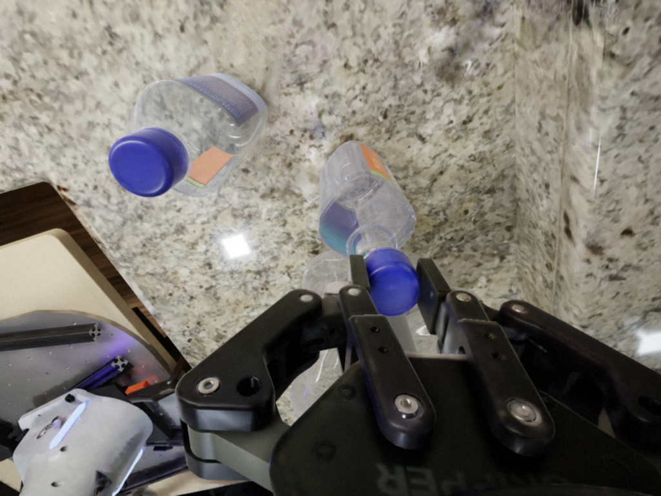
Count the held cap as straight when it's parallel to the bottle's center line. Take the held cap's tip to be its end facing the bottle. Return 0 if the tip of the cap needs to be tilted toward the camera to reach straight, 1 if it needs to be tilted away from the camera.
0
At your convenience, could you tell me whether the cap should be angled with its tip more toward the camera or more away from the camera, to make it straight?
Toward
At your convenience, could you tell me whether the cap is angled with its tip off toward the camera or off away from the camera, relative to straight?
Away
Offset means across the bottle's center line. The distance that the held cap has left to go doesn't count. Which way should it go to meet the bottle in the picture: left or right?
Left
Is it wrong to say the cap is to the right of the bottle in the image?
No
